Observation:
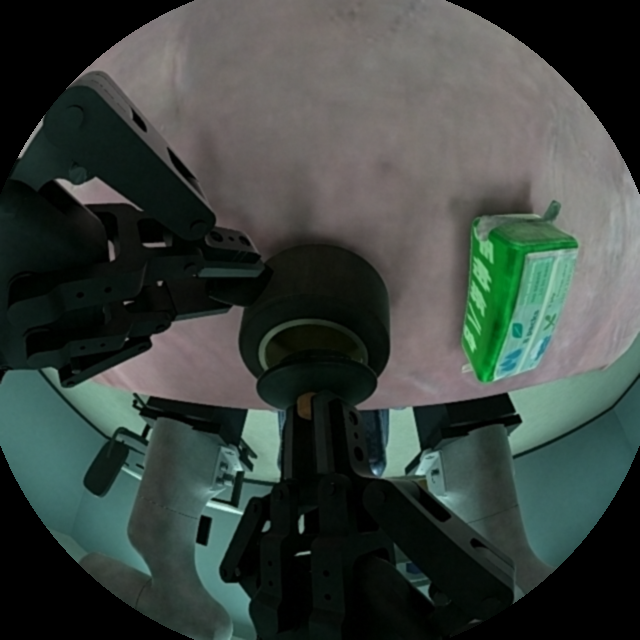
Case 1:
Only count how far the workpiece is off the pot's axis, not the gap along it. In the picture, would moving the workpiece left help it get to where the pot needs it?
Yes
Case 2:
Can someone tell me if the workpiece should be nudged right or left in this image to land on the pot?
It should be nudged left.
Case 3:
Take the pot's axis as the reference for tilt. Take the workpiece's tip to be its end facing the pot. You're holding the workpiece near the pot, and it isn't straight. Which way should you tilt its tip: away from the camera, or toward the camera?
away
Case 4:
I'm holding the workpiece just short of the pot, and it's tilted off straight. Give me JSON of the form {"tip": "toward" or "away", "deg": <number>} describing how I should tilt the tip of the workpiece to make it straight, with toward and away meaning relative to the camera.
{"tip": "away", "deg": 9}
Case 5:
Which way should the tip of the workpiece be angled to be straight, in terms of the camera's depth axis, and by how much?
Away from the camera, 9°
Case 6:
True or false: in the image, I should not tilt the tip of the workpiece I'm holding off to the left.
True
